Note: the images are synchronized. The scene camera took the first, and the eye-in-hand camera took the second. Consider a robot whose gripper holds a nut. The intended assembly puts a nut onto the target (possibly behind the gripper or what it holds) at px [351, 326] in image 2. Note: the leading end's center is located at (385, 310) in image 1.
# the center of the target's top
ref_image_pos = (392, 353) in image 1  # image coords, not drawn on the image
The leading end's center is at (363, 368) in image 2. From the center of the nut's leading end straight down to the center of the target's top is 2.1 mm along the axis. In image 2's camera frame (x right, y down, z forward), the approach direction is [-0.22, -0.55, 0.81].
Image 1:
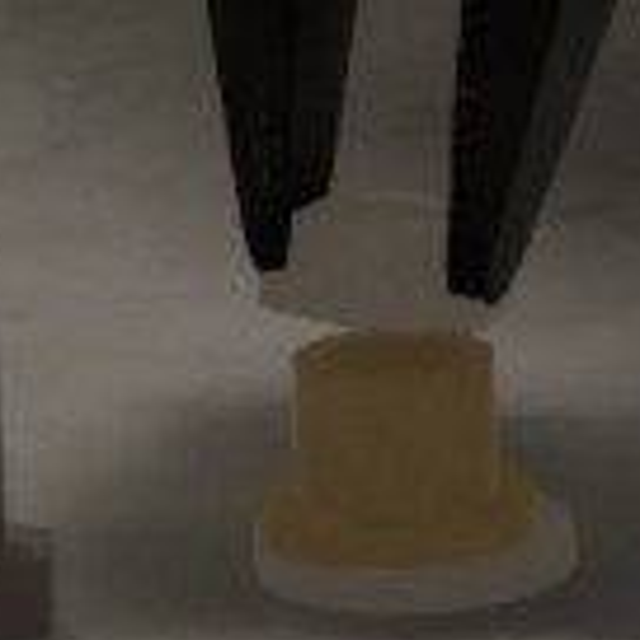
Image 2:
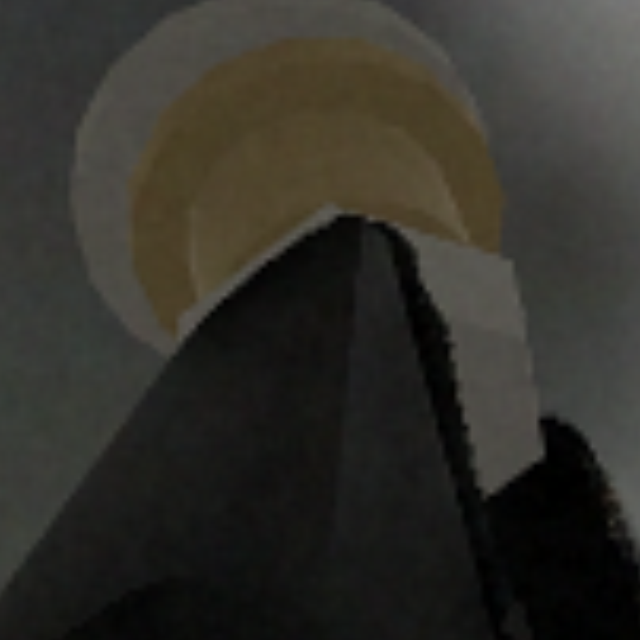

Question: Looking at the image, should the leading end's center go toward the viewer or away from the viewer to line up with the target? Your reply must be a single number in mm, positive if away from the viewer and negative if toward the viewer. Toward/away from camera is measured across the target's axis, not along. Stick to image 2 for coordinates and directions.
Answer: -0.4

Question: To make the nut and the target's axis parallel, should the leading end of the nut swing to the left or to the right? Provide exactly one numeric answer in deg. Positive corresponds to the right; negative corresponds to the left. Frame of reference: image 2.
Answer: -8.2
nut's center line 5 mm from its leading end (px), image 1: (393, 209)
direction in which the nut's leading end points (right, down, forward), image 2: [-0.08, -0.57, 0.82]
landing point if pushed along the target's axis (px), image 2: (353, 336)
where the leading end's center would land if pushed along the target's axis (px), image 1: (386, 352)

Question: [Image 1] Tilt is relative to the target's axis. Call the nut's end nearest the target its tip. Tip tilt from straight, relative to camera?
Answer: 5.5° toward the camera.

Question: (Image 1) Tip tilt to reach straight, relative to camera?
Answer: 5.5° away from the camera.
